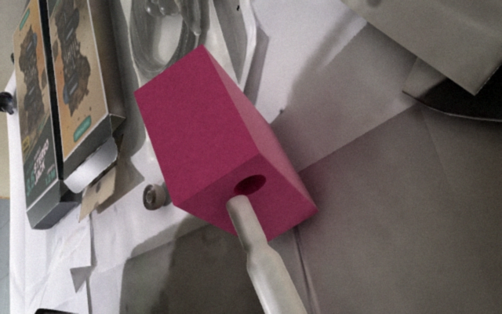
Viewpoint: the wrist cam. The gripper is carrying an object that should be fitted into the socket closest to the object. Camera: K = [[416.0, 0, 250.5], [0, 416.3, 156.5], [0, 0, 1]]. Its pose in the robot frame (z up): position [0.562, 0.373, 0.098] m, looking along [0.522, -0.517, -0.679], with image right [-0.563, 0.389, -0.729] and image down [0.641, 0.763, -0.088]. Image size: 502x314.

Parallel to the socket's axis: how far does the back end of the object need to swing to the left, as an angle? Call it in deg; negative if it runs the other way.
0
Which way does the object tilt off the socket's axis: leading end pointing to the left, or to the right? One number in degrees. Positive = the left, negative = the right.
0
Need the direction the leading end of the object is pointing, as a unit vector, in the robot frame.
[0.00, -1.00, -0.01]
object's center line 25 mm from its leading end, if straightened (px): (276, 289)
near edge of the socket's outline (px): (246, 177)
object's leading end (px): (236, 200)
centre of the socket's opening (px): (249, 185)
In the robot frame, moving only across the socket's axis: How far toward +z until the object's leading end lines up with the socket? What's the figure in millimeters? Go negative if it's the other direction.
-3
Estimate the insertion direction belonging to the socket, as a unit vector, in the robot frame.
[0.00, -1.00, 0.00]
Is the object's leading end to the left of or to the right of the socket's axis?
left
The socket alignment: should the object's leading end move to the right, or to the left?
right
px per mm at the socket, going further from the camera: 1.8
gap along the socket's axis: 2 mm
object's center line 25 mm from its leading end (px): (275, 289)
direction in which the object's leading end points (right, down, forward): [-0.38, -0.76, 0.53]
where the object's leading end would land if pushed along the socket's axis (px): (232, 193)
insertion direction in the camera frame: [-0.39, -0.76, 0.52]
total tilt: 1 degree
